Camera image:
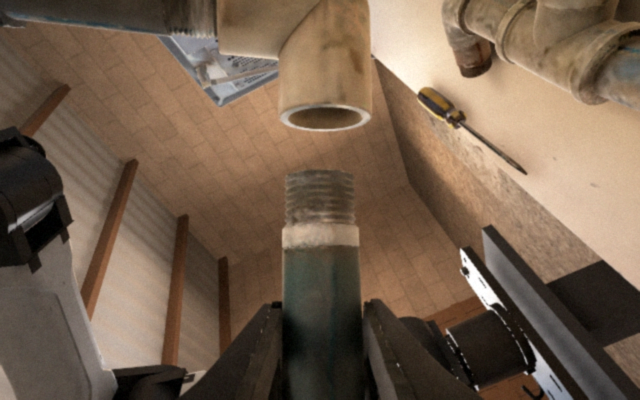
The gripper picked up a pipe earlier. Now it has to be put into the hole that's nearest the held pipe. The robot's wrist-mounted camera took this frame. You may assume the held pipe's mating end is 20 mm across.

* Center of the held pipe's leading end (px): [319, 178]
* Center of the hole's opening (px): [325, 119]
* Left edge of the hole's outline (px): [289, 119]
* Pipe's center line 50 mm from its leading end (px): [323, 364]
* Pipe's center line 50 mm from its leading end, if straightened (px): [321, 357]
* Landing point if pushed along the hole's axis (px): [319, 117]

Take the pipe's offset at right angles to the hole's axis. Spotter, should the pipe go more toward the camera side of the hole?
No

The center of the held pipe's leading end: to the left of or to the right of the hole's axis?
Left

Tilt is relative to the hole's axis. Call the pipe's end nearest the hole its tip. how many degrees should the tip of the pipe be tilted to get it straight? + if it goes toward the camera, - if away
+7°

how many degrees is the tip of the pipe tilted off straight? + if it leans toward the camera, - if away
-7°

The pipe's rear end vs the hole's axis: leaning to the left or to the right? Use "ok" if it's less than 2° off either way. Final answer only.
ok
